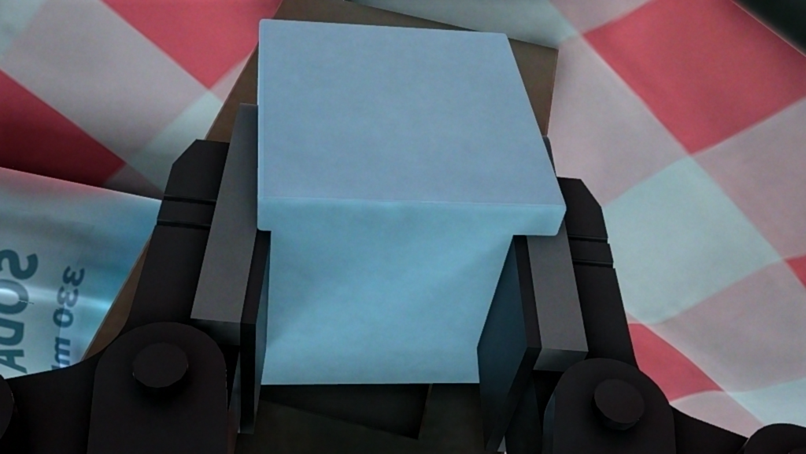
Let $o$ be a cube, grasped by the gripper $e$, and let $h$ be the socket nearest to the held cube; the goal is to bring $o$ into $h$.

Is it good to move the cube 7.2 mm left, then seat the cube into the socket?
Not yet. Swing the cube's back end 2° toward the camera, pivoting on its leading end. Roll it 18° clockwise, as seen from its back end. Then make that move, and slide it straight in.
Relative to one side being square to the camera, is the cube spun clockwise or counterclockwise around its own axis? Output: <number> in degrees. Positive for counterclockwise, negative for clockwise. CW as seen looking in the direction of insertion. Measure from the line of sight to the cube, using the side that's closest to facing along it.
12
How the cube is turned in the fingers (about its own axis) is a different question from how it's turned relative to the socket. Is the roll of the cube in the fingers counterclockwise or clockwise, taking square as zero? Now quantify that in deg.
6° counterclockwise
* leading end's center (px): [369, 287]
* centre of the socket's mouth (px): [321, 295]
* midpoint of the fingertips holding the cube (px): [385, 201]
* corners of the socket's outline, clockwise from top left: [240, 179], [464, 233], [420, 440], [147, 371]
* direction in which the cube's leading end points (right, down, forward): [-0.14, 0.70, 0.70]
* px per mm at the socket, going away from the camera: 5.2
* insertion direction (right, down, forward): [-0.13, 0.67, 0.73]
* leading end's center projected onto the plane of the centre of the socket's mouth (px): [368, 294]
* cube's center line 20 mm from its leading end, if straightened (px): [384, 196]
